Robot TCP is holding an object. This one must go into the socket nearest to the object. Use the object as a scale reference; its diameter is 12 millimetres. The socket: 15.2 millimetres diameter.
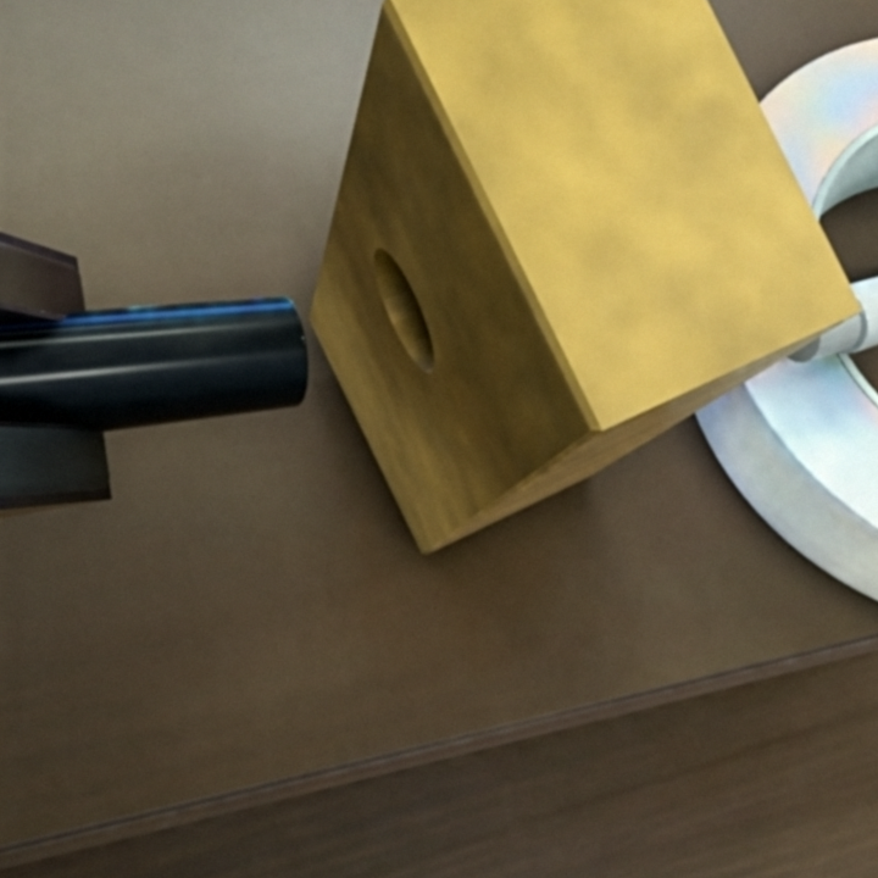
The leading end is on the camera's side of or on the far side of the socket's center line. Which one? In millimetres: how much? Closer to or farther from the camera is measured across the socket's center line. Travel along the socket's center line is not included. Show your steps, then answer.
Leading end at (291, 351), socket at (403, 311)
Gap along the axis ≈ 13.2 mm
Pushed straight in, it lands at (407, 308)
Its miss has a component of 5.0 px towards the camera
Scale that way ≈ 2.15 px/mm
Offset = 5.0 / 2.15 = 2.3 mm
Final answer: camera's side, 2.3 mm

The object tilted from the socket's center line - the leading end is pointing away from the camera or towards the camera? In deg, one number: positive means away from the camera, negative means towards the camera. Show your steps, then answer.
If it were straight, the object would be seen about 82° from end-on
It's seen about 74° from end-on
Its tail end leans 82 - 74 = 8° towards the camera, so its leading end points away from the camera
Final answer: 8

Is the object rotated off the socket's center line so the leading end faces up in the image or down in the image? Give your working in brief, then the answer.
Leading end at (291, 351)
20 mm back along its center line: (78, 373)
If it were straight, that would be at (91, 425)
The difference has a component of 53.4 px up in the image
At about 10.41 px/mm, that's 53.4 / 10.41 = 5.1 mm
Its tail end leans asin(5.1 / 20) = 15° that way, so its leading end points down in the image
Final answer: down

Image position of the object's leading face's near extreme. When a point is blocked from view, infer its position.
(308, 347)

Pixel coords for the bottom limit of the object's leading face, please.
(299, 406)

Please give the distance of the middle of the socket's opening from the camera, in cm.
14.3 cm
